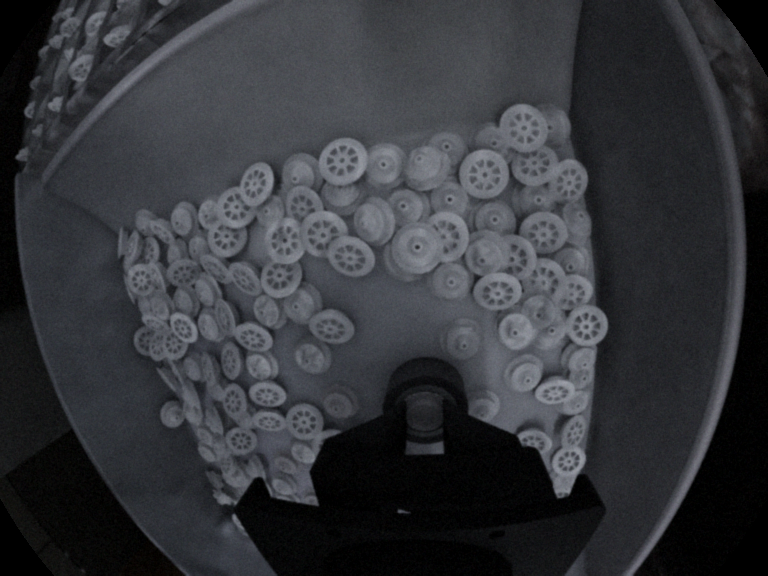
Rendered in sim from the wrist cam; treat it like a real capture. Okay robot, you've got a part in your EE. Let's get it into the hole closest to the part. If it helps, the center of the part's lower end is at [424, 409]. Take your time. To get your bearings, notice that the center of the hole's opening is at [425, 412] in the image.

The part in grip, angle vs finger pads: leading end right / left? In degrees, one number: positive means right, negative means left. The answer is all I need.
0
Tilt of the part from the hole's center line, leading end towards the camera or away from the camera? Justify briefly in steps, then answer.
If it were straight, the part would be seen about 34° from end-on
It's seen about 42° from end-on
Its rear end leans 42 - 34 = 8° away from the camera, so its leading end points towards the camera
Final answer: Towards
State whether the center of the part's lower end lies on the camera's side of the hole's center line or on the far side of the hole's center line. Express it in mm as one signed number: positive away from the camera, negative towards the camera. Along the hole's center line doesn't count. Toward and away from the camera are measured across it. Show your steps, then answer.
Leading end at [424, 409], hole at [425, 412]
Gap along the axis ≈ 7.0 mm
Pushed straight in, it lands at [425, 403]
Its miss has a component of 9.4 px towards the camera
Scale that way ≈ 1.37 px/mm
Offset = 9.4 / 1.37 = 6.9 mm
Final answer: -6.9
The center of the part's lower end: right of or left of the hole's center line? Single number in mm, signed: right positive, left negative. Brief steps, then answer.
Leading end at [424, 409], hole at [425, 412]
Gap along the axis ≈ 7.0 mm
Pushed straight in, it lands at [425, 403]
Its miss has a component of 0.6 px left
Scale that way ≈ 1.69 px/mm
Offset = 0.6 / 1.69 = 0.4 mm
Final answer: -0.4
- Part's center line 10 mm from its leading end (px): [424, 421]
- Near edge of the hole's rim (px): [425, 390]
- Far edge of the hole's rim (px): [424, 432]
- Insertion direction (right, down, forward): [0.13, -0.20, 0.97]
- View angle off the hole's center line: 35°
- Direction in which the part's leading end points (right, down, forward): [0.12, -0.32, 0.94]
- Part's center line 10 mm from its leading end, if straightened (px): [424, 420]
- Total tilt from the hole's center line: 8°
